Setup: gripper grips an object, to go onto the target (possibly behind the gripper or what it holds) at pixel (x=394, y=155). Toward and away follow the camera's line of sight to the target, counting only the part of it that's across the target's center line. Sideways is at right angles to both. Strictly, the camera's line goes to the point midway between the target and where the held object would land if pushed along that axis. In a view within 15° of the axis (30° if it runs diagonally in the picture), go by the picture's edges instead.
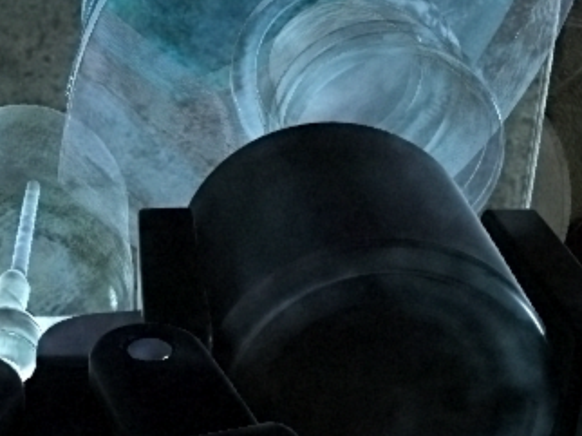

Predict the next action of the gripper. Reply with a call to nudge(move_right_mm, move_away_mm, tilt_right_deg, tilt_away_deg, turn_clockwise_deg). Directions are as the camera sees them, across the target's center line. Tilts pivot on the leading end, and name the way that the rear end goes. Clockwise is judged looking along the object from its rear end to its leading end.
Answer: nudge(15.9, -1.8, 0, 0, 0)
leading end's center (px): (324, 260)
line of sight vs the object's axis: 25.4°
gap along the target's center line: 18.8 mm
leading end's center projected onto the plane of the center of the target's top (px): (306, 211)
